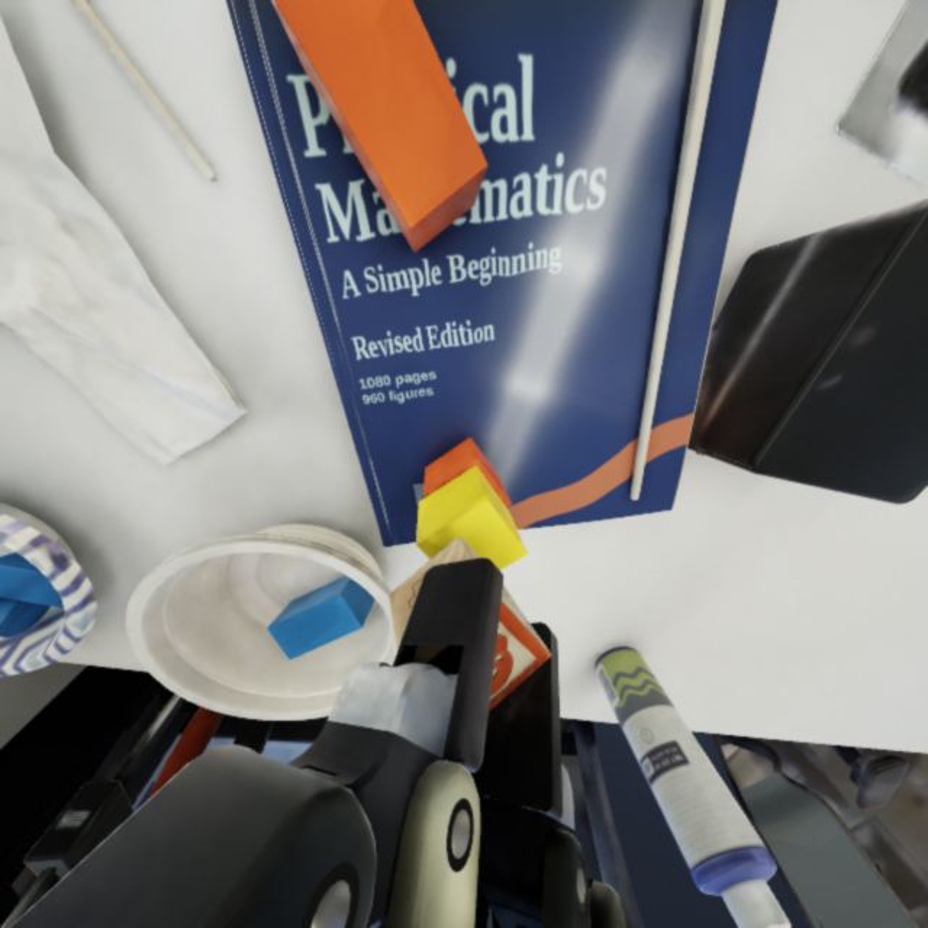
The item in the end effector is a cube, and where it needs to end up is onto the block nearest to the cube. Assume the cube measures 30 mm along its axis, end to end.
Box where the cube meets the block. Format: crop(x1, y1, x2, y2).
crop(320, 450, 570, 700)
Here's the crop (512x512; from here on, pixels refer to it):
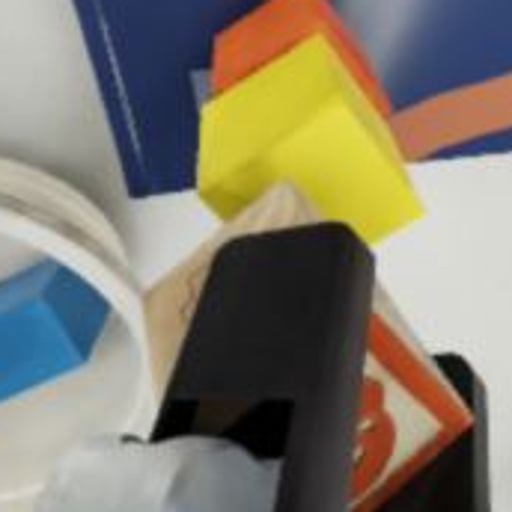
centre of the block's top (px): (315, 205)
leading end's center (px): (264, 284)
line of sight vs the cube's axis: 43 deg
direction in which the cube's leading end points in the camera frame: [-0.32, -0.29, 0.90]
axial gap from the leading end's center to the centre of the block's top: 9.2 mm
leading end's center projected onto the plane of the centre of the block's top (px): (262, 245)
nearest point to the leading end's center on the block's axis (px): (322, 242)

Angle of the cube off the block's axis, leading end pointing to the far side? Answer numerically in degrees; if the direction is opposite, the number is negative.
4

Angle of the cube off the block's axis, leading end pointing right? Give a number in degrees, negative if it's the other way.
-14

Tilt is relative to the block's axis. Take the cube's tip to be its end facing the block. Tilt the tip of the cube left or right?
Right

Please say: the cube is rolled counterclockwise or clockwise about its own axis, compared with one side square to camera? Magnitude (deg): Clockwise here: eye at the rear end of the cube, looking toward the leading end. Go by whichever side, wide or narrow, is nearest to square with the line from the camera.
18 deg counterclockwise

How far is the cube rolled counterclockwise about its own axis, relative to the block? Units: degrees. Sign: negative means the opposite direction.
1

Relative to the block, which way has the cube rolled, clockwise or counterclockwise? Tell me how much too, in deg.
1 deg counterclockwise

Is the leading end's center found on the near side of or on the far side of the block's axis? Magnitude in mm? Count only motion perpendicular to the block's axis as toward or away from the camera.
7.3 mm to the far side

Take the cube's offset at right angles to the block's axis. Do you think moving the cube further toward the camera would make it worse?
No
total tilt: 14 deg
